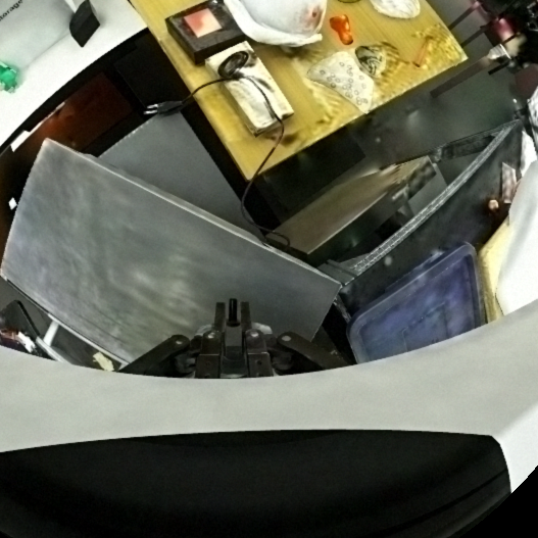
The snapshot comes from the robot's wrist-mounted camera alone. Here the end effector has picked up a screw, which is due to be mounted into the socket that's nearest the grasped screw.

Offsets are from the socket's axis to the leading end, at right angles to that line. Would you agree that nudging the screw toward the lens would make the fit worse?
Yes
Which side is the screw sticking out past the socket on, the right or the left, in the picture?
left
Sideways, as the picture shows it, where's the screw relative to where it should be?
Too far left
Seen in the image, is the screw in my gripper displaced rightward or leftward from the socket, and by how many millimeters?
Leftward, 2 mm
